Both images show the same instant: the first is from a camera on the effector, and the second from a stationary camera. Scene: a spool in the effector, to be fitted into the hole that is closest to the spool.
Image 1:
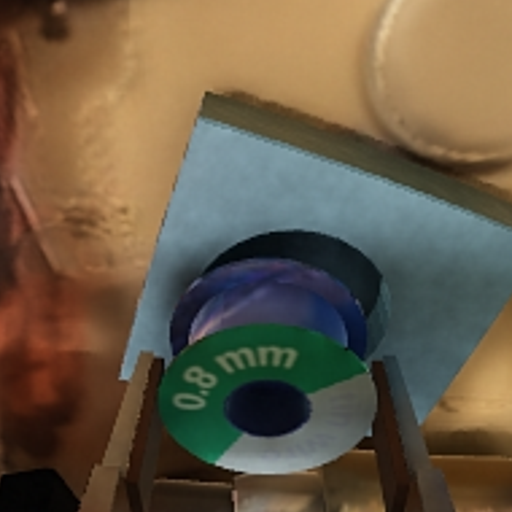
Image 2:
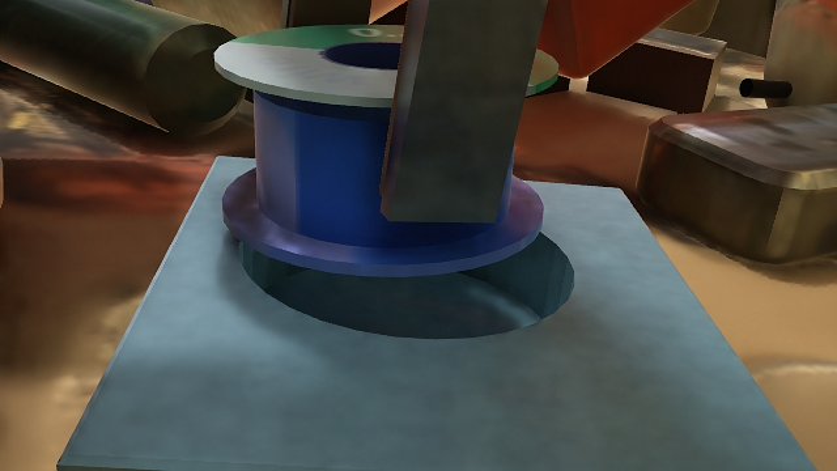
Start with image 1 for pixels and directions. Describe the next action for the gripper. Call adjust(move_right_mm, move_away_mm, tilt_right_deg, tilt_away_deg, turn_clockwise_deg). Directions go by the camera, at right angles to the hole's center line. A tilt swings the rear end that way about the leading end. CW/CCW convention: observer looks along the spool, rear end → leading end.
adjust(6.7, -2.4, 2, -3, 0)
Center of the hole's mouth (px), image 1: (290, 317)
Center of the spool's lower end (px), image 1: (268, 338)
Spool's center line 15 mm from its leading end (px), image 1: (267, 376)
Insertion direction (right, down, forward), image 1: [-0.08, -0.65, 0.76]
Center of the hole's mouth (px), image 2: (408, 252)
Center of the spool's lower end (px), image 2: (384, 207)
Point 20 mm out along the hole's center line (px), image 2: (419, 144)
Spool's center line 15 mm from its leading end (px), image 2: (386, 125)
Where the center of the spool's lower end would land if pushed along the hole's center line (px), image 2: (381, 237)
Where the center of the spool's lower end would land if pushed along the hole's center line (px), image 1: (268, 325)
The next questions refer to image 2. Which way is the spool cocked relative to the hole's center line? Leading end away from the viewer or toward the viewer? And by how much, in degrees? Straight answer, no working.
1° toward
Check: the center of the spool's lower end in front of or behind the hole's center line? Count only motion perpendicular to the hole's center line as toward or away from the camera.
Behind
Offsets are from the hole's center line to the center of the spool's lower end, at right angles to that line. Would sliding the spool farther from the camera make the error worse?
Yes
